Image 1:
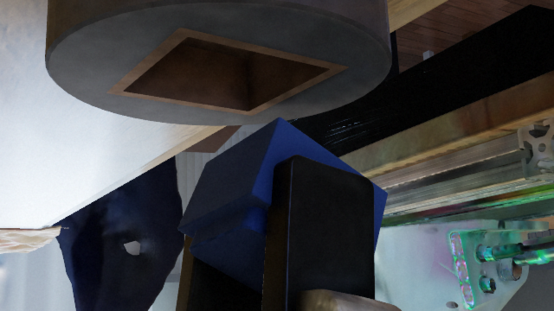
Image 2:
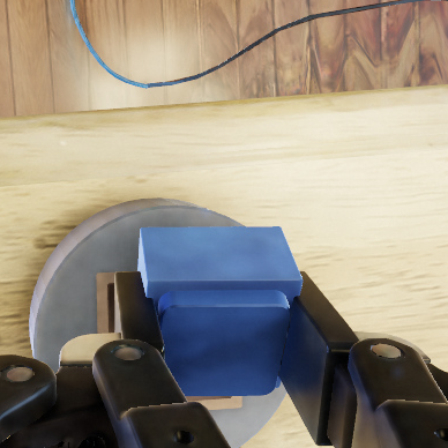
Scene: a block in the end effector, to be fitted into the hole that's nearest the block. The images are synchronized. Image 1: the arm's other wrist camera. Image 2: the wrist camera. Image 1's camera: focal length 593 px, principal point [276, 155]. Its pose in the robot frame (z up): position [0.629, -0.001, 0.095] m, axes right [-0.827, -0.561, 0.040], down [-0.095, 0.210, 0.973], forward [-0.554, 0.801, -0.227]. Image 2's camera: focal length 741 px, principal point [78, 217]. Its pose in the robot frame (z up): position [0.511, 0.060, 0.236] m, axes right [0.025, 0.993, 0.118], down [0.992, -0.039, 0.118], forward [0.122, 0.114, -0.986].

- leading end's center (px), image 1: [293, 177]
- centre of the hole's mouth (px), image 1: [223, 80]
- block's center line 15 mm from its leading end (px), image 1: [274, 232]
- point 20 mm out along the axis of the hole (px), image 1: [225, 170]
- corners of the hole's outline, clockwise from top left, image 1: [122, 91], [187, 36], [330, 69], [248, 111]
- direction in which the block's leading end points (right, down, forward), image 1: [0.28, -0.79, 0.54]
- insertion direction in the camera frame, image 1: [-0.04, -0.97, 0.23]
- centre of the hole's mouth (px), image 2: [170, 341]
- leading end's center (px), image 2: [204, 281]
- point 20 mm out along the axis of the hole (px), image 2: [191, 365]
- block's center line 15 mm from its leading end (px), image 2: [214, 324]
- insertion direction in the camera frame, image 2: [-0.12, -0.12, 0.99]
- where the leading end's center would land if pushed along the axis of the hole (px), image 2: [183, 266]
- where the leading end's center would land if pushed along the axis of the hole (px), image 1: [289, 98]

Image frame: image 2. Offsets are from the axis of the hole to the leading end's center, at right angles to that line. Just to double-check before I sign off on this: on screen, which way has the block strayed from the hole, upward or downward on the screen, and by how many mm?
Upward, 20.2 mm

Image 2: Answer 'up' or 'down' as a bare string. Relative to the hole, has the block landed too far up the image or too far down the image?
up

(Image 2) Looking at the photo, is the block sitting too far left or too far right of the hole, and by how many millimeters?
Too far right, 3.0 mm

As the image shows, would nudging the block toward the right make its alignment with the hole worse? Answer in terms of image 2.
Yes

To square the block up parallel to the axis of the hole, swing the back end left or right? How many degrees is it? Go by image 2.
5° right

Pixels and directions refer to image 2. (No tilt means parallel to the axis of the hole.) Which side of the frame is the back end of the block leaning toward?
Left

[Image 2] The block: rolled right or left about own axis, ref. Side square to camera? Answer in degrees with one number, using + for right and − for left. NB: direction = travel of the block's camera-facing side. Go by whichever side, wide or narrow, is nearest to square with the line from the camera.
16

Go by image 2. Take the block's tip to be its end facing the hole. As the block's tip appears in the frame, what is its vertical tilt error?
Tip tilted up
